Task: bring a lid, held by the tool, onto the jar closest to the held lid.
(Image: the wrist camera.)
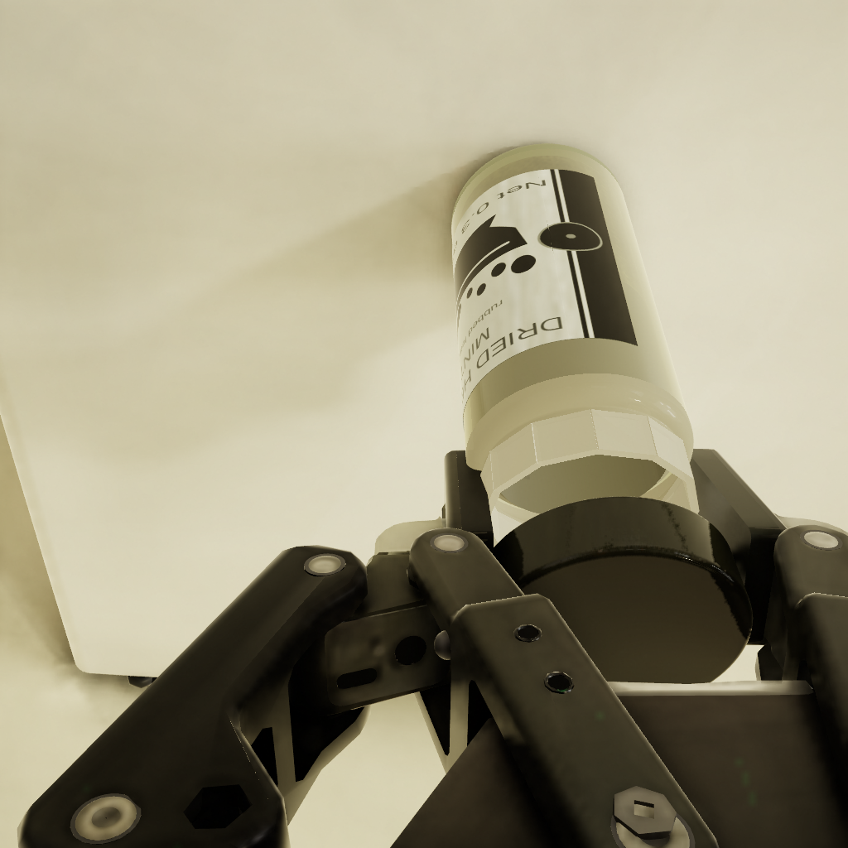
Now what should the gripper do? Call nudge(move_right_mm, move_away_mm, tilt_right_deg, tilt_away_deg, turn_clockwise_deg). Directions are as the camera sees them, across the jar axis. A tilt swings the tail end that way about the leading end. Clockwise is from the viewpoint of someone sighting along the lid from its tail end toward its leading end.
nudge(-0.4, -5.9, -1, 10, 0)
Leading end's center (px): [603, 586]
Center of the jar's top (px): [588, 517]
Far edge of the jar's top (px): [598, 571]
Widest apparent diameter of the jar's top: 218 px
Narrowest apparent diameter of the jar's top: 119 px
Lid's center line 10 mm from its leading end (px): [612, 633]
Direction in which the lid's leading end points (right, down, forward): [0.00, -0.64, 0.77]
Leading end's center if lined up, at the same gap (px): [597, 569]
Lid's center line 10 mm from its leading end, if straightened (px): [612, 639]
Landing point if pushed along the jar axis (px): [593, 534]
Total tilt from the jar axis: 10°
